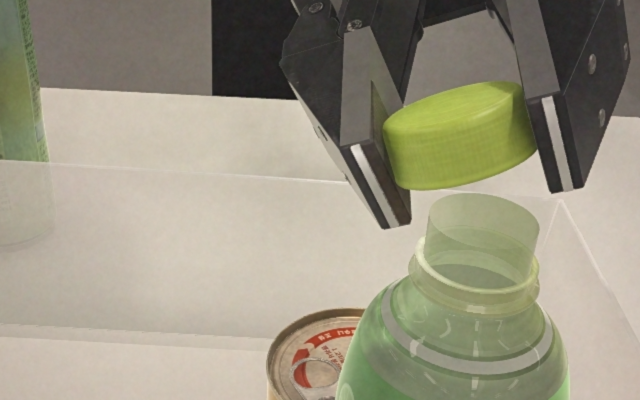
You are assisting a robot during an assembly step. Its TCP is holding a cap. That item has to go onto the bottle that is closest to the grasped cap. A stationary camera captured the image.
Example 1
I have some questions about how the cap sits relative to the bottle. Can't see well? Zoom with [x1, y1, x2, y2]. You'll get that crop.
[320, 70, 640, 390]
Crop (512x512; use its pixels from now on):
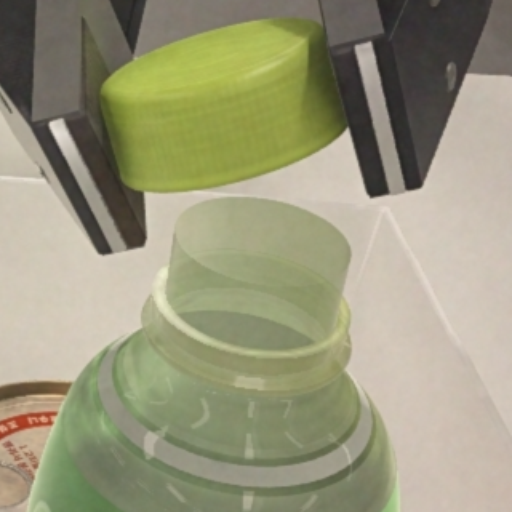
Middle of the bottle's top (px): [261, 238]
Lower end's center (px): [233, 144]
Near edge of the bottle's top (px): [254, 284]
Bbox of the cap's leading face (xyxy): [120, 100, 351, 193]
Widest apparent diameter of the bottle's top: 177 px
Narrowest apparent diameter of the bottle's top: 86 px
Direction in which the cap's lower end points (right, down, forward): [0.31, 0.91, 0.29]
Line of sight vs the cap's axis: 73°
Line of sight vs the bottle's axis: 61°
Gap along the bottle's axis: 21.4 mm
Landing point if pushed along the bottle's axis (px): [209, 284]
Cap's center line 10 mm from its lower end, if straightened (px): [245, 72]

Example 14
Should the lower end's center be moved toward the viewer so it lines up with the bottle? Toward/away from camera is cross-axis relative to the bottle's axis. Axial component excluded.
No

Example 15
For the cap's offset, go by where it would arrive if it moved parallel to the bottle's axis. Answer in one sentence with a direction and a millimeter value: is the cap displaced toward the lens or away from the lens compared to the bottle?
It is displaced 15.2 mm toward the lens.

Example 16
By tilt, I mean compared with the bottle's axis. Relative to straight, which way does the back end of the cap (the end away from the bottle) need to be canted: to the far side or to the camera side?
Camera side

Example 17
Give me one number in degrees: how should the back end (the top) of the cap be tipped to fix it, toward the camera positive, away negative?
+6°

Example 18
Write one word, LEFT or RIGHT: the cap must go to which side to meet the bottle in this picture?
RIGHT

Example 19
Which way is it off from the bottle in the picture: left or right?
Left

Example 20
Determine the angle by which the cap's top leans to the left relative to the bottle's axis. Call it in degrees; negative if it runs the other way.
+24

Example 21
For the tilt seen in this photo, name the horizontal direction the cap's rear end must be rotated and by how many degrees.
Right, 24°
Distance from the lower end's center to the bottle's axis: 16.4 mm
